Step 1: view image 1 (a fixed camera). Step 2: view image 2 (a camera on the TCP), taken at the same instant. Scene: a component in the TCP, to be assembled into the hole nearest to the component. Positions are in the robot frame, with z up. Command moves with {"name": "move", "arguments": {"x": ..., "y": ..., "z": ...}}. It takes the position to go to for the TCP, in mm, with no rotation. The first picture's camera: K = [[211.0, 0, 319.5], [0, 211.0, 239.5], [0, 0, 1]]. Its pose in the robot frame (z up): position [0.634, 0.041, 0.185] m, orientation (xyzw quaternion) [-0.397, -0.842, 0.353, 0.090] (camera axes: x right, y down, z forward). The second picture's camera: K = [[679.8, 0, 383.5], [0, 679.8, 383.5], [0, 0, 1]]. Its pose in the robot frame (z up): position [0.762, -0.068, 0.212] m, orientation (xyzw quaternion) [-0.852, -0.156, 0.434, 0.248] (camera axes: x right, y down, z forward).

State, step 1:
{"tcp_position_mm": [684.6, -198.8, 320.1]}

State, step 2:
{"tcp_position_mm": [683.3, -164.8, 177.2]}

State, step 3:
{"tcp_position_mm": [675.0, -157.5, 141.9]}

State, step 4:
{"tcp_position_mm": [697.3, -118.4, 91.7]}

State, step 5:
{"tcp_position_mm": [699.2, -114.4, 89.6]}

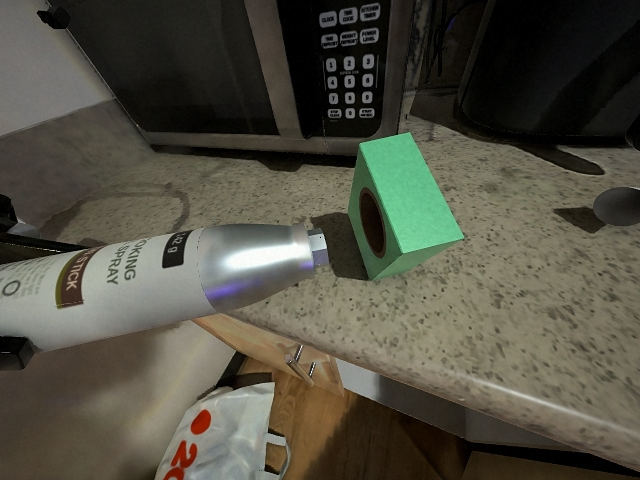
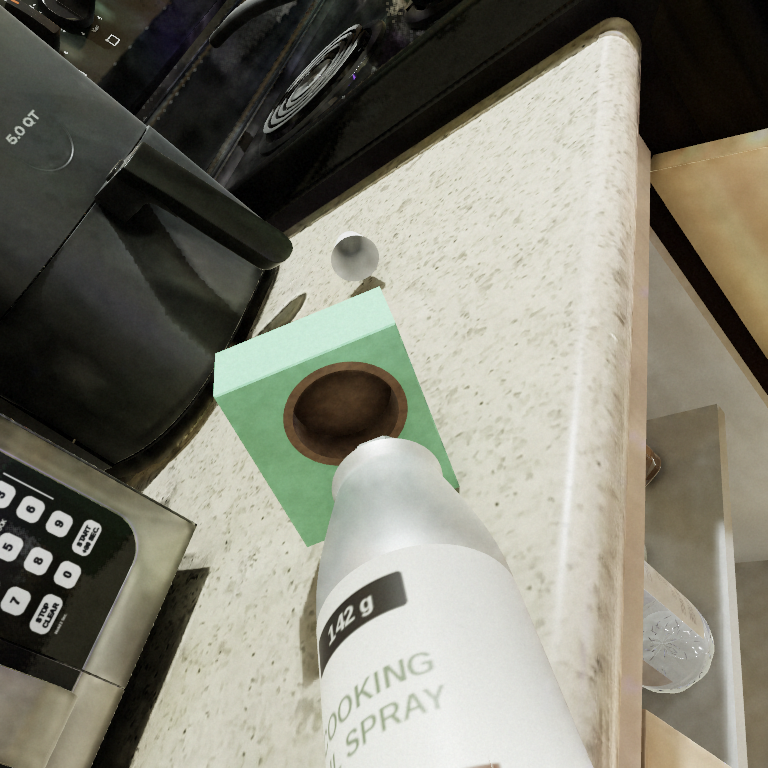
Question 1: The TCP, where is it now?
[699.2, -114.4, 89.6]
